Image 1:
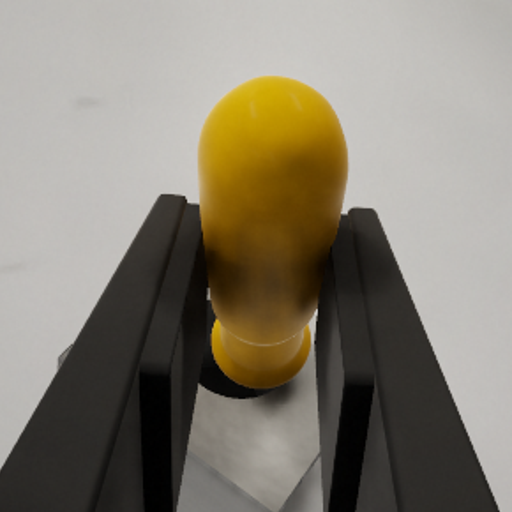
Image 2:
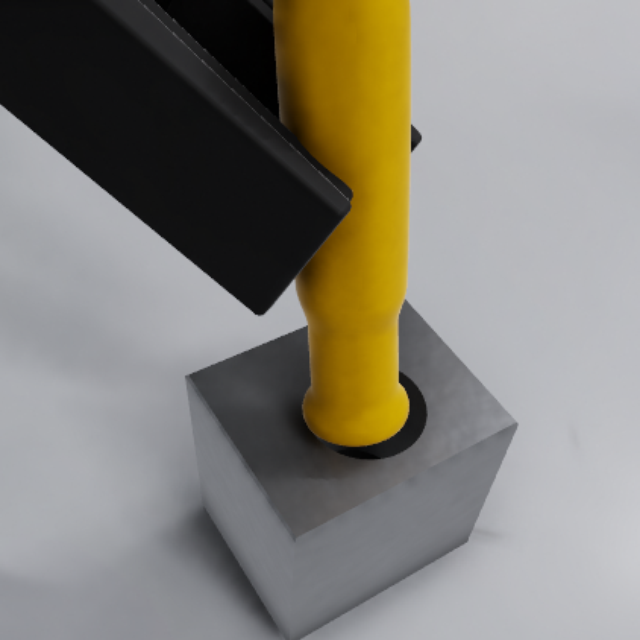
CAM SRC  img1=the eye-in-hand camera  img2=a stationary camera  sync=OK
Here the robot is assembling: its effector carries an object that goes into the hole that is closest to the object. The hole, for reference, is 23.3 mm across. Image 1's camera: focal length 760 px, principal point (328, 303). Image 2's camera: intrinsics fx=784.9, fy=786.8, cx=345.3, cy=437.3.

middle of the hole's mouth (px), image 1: (237, 345)
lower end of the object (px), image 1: (261, 343)
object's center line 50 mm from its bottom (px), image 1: (269, 226)
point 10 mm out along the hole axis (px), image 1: (247, 319)
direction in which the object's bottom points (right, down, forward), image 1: [-0.10, 0.37, 0.92]
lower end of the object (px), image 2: (356, 415)
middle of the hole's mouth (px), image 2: (365, 407)
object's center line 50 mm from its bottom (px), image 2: (345, 139)
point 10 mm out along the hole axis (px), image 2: (371, 373)
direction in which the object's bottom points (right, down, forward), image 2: [0.04, 0.76, 0.65]
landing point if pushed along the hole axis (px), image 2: (354, 423)
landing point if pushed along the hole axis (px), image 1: (258, 349)
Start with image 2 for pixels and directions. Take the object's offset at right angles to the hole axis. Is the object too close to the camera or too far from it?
Too close
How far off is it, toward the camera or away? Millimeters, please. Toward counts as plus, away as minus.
+4.0 mm
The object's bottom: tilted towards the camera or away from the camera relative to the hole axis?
towards
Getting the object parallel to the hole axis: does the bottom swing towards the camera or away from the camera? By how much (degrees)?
away, 14°
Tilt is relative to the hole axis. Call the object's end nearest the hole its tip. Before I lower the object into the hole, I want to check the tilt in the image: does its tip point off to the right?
Yes
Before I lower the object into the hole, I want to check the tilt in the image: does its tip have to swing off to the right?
No
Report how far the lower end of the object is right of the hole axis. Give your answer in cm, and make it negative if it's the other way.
-0.16
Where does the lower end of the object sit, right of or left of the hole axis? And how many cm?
left, 0.16 cm
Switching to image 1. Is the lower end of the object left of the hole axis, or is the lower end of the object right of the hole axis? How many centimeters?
right, 0.42 cm
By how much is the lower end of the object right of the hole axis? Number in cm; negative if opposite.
+0.42
